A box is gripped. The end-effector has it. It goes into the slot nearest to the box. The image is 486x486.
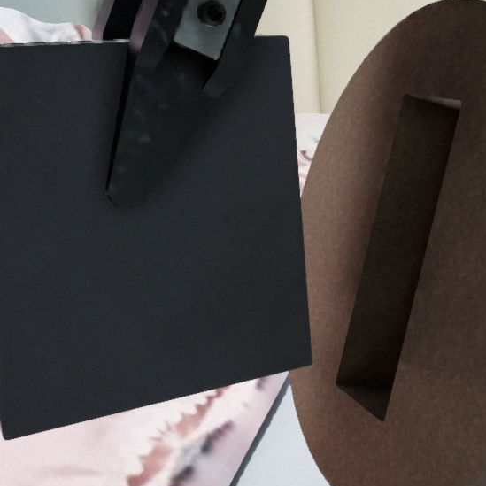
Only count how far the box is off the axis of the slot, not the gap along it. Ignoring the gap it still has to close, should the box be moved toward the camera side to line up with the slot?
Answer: Yes

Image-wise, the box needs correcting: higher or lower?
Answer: Lower

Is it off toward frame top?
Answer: Yes

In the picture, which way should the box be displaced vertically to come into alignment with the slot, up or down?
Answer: Down

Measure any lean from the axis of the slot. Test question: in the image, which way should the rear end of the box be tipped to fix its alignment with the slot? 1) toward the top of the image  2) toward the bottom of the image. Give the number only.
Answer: 1

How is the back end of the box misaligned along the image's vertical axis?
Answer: Tilted down

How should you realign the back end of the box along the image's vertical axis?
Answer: Tilt it up
